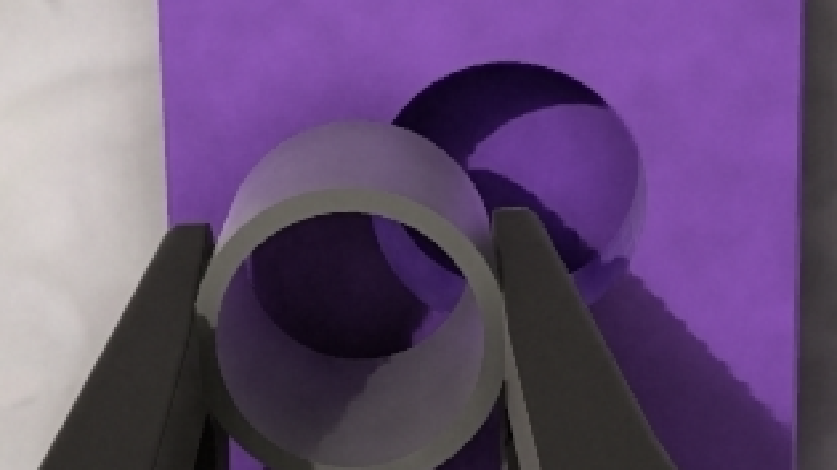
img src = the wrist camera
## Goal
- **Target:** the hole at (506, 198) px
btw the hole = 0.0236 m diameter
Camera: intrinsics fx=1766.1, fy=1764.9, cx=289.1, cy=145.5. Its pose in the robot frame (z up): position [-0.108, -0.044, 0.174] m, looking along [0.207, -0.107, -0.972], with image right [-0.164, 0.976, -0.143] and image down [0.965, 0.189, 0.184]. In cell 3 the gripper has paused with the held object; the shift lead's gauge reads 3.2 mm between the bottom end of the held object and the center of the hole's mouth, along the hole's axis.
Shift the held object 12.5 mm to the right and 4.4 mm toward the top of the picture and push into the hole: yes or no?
No. Swing the held object's tail end 5° to the left, pivoting on its leading end. Then make that move, and slide it straight in.
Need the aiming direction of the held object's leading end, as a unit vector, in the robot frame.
[-0.01, -0.08, -1.00]
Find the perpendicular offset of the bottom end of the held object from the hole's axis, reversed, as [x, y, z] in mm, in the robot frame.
[-6.4, 11.6, 0.0]
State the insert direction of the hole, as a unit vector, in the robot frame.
[0.00, 0.00, -1.00]
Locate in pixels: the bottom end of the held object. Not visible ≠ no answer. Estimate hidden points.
[357, 251]
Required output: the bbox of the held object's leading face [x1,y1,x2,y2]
[224, 120, 492, 379]
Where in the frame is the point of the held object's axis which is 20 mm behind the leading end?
[350, 324]
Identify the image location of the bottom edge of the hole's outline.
[503, 330]
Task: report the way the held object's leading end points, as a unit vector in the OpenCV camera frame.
[0.06, -0.21, 0.98]
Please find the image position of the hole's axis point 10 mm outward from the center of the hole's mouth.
[503, 224]
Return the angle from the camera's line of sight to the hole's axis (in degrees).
12°
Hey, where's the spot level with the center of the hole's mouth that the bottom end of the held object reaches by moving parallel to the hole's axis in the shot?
[361, 242]
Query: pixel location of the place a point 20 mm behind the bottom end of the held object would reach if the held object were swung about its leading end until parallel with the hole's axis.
[329, 317]
